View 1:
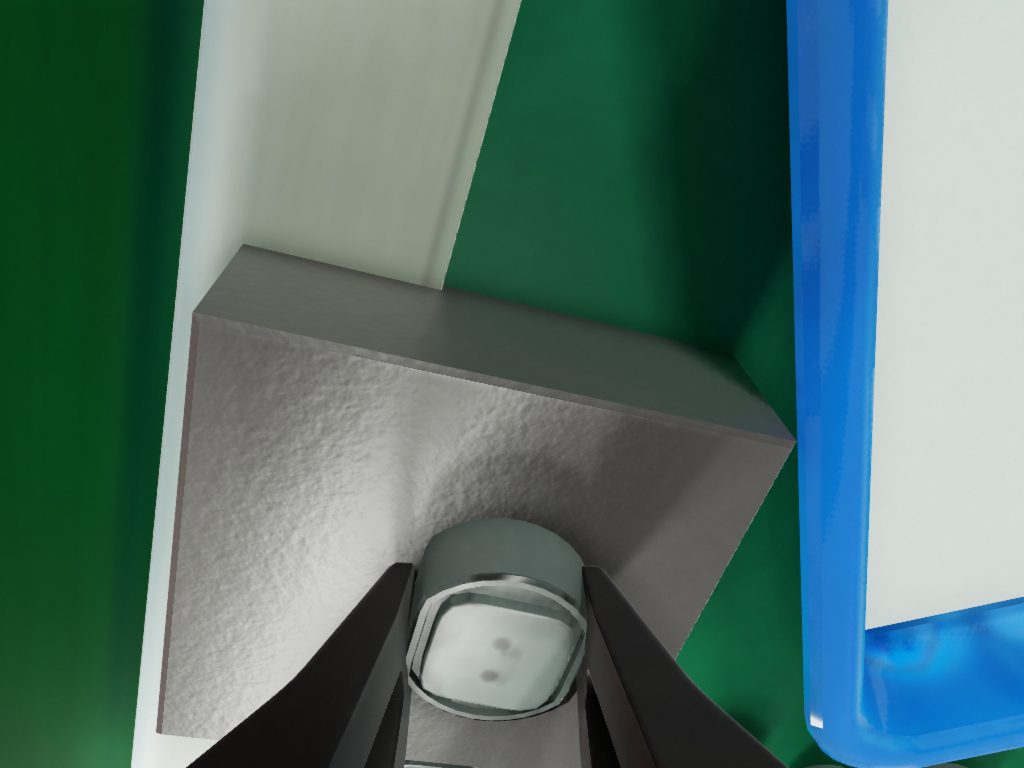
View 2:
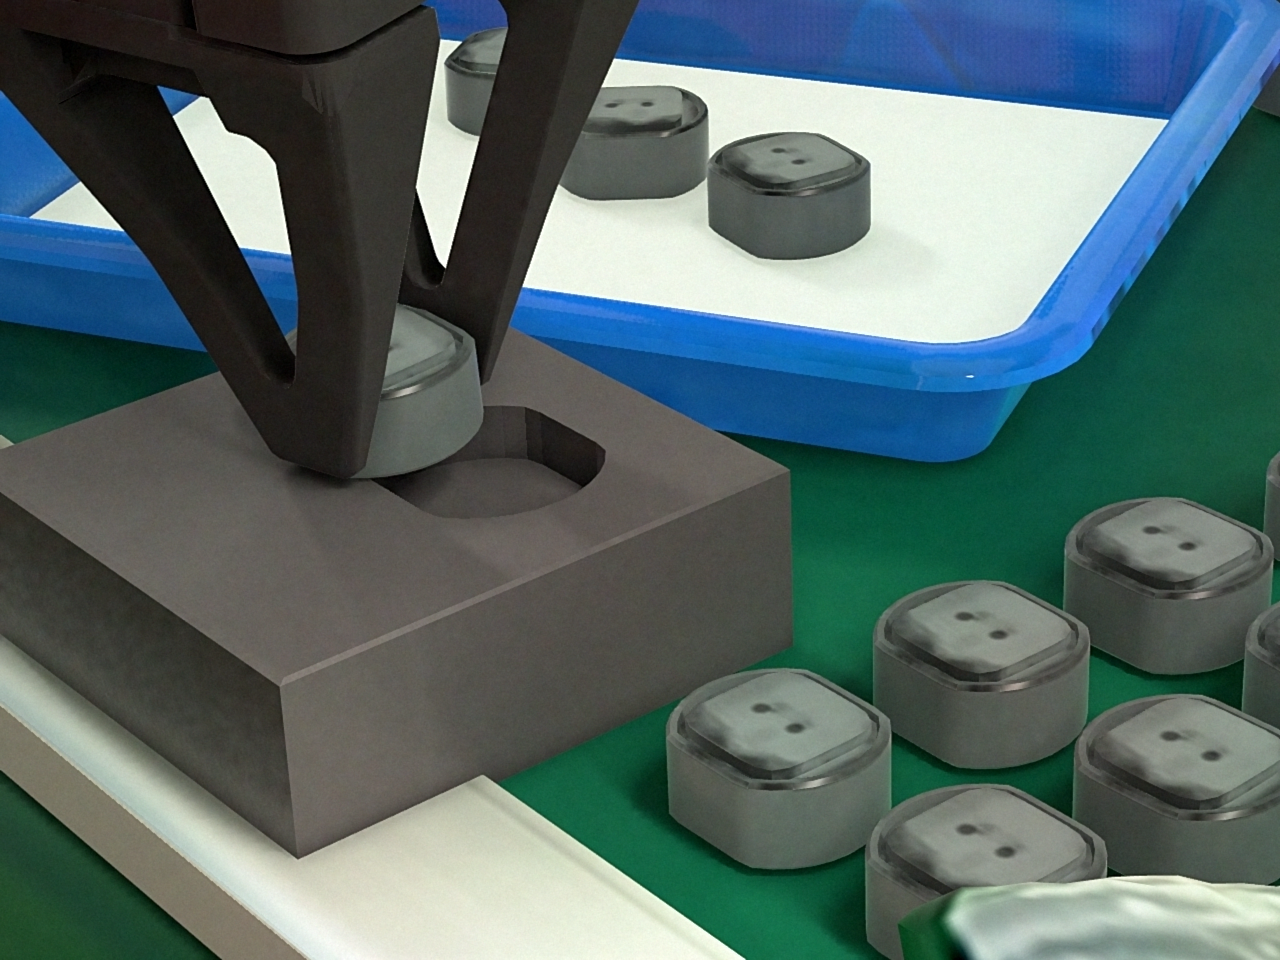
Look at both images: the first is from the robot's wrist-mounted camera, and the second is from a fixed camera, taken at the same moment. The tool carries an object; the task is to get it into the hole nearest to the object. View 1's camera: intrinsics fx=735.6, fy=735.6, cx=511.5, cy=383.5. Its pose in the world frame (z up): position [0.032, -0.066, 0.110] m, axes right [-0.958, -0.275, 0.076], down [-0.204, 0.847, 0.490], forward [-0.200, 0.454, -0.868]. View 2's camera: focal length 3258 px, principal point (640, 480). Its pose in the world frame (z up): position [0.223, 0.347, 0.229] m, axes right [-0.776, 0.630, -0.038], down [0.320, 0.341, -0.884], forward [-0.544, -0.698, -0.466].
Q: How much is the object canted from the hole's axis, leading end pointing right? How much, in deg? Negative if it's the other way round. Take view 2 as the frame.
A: 3
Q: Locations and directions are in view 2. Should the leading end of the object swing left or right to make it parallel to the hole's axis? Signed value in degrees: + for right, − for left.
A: -3
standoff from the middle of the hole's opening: 0.7 mm
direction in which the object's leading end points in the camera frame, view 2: [0.09, 0.86, 0.50]
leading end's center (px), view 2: (383, 430)
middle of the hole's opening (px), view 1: (504, 656)
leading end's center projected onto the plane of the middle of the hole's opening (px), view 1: (496, 582)
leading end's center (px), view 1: (496, 586)
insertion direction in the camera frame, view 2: [0.04, 0.88, 0.47]
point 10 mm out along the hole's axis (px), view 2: (478, 393)
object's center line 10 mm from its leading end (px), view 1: (495, 638)
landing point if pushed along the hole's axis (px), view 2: (383, 435)
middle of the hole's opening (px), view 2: (483, 460)
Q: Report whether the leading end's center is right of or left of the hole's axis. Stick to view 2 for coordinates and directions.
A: left
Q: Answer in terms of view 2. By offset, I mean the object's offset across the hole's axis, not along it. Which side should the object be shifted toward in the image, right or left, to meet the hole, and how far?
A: Right, 13.3 mm
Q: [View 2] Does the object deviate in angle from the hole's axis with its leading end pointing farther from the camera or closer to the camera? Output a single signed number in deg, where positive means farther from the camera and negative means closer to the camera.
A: 2
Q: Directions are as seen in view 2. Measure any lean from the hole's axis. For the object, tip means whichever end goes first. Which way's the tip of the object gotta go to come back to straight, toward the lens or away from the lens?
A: Toward
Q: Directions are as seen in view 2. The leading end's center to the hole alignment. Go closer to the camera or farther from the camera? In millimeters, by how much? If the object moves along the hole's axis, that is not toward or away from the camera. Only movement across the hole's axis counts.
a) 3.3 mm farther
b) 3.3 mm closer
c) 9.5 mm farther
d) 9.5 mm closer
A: d
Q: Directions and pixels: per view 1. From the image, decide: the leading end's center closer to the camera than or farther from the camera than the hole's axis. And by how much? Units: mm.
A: 16.3 mm closer
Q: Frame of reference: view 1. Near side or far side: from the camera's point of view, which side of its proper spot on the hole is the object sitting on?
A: Near side
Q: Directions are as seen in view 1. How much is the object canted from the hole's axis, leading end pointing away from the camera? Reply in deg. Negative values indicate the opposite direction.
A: 1
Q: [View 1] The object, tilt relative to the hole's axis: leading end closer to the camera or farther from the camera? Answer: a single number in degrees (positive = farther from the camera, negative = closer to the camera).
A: 1
